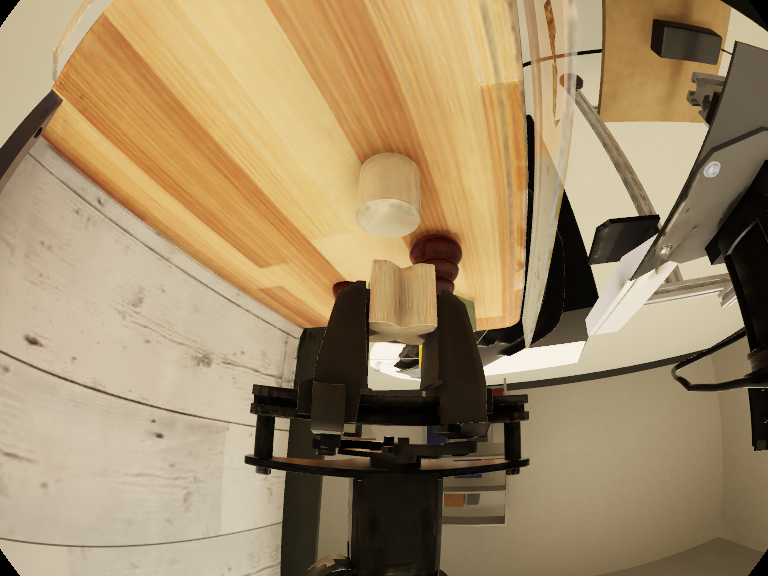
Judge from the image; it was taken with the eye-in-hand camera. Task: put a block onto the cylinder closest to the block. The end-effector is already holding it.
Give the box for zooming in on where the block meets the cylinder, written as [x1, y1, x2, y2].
[290, 160, 480, 350]
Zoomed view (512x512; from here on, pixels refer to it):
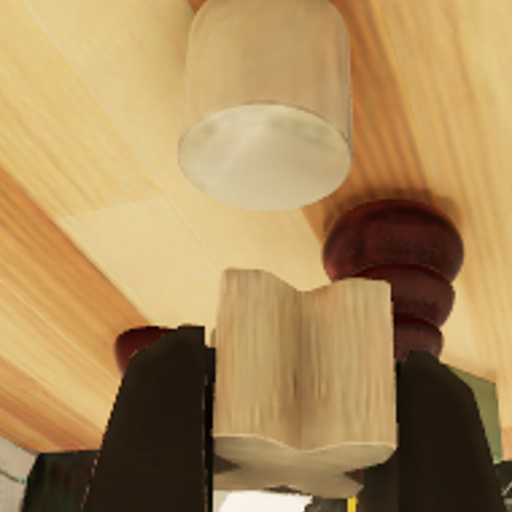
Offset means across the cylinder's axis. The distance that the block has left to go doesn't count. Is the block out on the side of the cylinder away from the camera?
Yes
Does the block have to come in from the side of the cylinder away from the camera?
Yes
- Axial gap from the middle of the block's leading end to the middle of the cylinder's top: 26.4 mm
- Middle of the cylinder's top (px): (264, 162)
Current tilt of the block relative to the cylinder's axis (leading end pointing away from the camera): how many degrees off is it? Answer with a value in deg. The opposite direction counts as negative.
0
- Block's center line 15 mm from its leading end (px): (293, 408)
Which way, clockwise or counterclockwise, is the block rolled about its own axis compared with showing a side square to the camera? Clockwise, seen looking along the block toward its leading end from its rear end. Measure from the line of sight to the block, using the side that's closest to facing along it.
Clockwise
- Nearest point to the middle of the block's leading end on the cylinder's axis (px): (259, 303)
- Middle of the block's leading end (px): (294, 315)
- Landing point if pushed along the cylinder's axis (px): (296, 175)
